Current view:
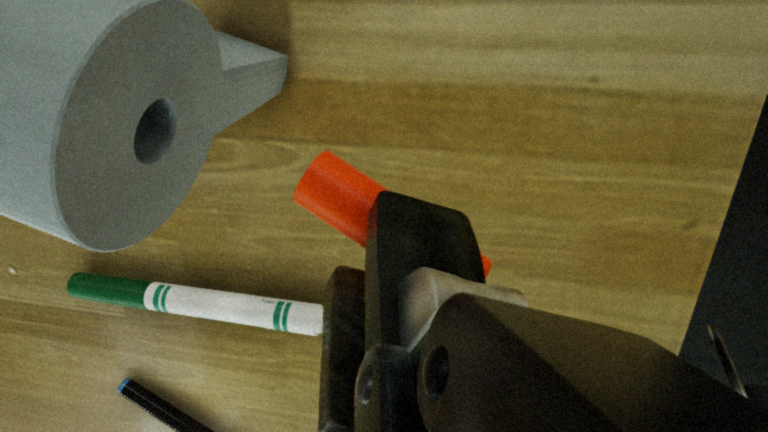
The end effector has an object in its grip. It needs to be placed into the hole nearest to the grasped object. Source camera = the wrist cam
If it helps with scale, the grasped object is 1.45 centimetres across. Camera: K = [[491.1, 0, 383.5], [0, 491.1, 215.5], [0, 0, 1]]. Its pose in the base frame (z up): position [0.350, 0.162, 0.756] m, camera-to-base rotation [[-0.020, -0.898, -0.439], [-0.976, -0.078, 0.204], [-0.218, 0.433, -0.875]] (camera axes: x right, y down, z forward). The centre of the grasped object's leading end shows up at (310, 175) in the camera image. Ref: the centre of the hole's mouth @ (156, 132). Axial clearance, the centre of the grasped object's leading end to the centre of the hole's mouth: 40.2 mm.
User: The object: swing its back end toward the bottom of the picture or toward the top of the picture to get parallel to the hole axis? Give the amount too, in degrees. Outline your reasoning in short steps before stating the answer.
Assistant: Leading end at (310, 175)
10 mm back along its center line: (346, 198)
If it were straight, that would be at (350, 190)
The difference has a component of 9.3 px toward the bottom of the picture
At about 4.27 px/mm, that's 9.3 / 4.27 = 2.2 mm
Its back end leans asin(2.2 / 10) = 13° that way, so its leading end points toward the top of the picture
=> 13° up
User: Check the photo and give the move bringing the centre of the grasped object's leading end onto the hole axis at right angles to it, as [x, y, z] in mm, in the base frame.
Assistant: [-3.9, 1.3, -0.7]
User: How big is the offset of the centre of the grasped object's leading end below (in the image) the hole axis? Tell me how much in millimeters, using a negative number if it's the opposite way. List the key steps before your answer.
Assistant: Leading end at (310, 175), hole at (156, 132)
Gap along the axis ≈ 40.2 mm
Pushed straight in, it lands at (156, 117)
Its miss has a component of 13.5 px toward the top of the picture
Scale that way ≈ 4.12 px/mm
Offset = 13.5 / 4.12 = 3.3 mm
=> -3.3
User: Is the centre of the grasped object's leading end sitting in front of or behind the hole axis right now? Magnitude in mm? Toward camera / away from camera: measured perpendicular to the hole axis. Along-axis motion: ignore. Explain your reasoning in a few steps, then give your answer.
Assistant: Leading end at (310, 175), hole at (156, 132)
Gap along the axis ≈ 40.2 mm
Pushed straight in, it lands at (156, 117)
Its miss has a component of 5.8 px toward the viewer
Scale that way ≈ 2.29 px/mm
Offset = 5.8 / 2.29 = 2.5 mm
=> 2.5 mm in front
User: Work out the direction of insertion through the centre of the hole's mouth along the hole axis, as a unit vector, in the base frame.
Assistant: [0.31, 0.95, 0.00]
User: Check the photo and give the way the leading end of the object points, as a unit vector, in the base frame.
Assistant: [0.49, 0.87, -0.10]
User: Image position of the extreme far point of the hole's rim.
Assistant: (173, 137)
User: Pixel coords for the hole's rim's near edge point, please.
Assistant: (137, 125)
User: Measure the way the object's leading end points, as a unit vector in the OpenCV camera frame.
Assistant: [-0.83, -0.55, 0.05]
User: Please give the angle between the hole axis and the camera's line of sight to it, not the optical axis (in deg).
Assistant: 60
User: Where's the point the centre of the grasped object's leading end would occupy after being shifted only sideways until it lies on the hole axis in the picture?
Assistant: (308, 189)
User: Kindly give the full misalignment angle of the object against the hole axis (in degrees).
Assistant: 13
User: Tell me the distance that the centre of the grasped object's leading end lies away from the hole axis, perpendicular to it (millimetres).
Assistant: 4.1
